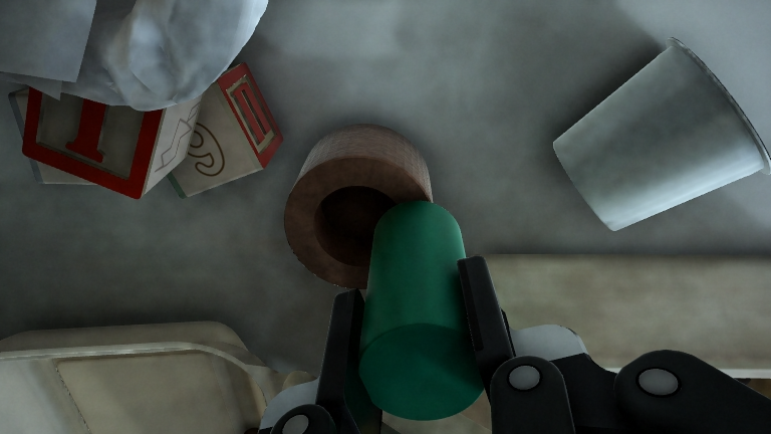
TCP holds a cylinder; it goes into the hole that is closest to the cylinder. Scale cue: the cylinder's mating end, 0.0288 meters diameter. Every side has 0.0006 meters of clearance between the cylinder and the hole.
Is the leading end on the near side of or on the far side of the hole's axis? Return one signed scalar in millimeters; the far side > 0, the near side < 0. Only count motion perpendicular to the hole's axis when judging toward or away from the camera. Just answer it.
3.2

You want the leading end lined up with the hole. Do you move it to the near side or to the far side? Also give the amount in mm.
near side, 3.2 mm

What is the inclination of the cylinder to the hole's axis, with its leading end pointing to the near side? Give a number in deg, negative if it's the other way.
0

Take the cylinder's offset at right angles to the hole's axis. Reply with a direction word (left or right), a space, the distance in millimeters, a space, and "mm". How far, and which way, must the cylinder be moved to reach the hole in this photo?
left 18.9 mm

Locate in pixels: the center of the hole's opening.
(359, 228)

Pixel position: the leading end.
(417, 239)

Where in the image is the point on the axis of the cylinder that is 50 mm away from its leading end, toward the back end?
(422, 345)

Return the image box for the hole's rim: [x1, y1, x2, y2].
[313, 185, 405, 266]

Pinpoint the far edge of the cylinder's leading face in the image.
(414, 276)

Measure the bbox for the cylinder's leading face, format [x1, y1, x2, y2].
[373, 199, 461, 275]

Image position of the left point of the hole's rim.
(313, 226)

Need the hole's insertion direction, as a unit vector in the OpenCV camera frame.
[0.02, -0.46, 0.89]

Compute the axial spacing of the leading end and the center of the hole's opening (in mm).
0.4 mm

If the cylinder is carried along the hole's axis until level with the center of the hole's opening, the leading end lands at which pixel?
(417, 238)

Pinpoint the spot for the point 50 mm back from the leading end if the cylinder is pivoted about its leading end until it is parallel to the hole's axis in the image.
(424, 345)

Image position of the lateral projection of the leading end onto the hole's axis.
(359, 228)

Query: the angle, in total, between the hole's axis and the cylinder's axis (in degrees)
0 degrees
